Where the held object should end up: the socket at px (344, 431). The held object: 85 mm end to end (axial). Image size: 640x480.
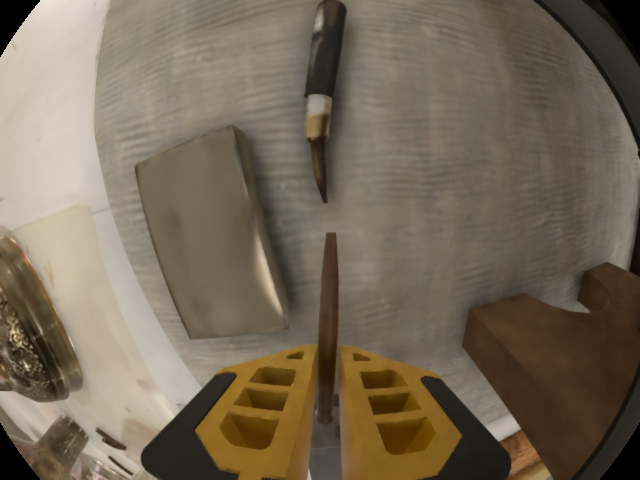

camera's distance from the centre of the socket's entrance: 14.1 cm
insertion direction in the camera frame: [0.05, 0.97, 0.25]
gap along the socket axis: 18.5 mm
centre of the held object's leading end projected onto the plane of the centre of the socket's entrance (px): (325, 437)

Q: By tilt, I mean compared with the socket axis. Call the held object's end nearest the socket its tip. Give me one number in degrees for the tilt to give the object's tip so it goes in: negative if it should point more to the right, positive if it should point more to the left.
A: -4°

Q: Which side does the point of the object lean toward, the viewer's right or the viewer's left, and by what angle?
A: The viewer's left, 4°

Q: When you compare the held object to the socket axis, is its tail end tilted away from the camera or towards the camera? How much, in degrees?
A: 0°

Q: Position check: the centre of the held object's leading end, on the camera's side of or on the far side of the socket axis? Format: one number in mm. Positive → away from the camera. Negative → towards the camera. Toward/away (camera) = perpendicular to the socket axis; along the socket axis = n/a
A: -3.8

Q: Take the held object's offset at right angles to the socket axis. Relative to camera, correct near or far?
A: Far
